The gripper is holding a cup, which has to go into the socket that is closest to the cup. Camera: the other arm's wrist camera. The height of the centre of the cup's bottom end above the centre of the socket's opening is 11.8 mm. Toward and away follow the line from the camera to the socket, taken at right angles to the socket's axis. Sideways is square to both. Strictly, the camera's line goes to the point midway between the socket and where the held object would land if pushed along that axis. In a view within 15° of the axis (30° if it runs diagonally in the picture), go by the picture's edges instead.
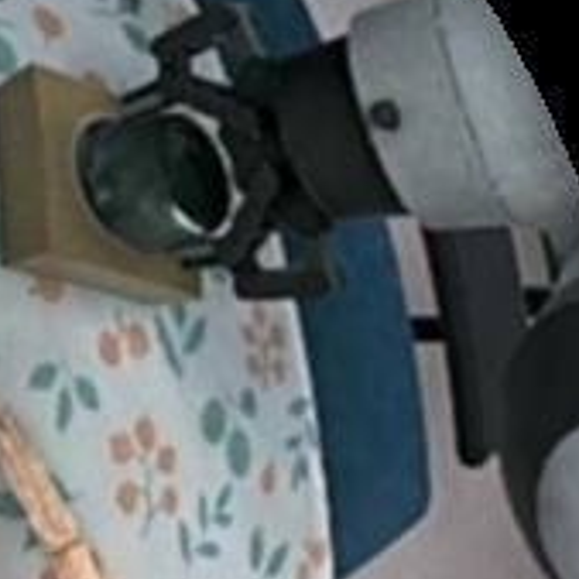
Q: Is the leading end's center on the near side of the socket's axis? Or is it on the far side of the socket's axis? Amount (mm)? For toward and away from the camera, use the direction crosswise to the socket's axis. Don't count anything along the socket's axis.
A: Hard to tell from this view: somewhere between 13 mm to the near side and 0 mm. A closer look or another angle would help.

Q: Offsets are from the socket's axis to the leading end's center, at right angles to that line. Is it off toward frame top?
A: No

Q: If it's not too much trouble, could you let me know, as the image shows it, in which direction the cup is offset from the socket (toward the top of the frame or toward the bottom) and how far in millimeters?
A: Toward the bottom of the frame, 5 mm
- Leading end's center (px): [136, 188]
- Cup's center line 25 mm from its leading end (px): [165, 179]
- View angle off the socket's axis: 46 degrees
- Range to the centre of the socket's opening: 51.2 cm
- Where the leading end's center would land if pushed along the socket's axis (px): [123, 192]
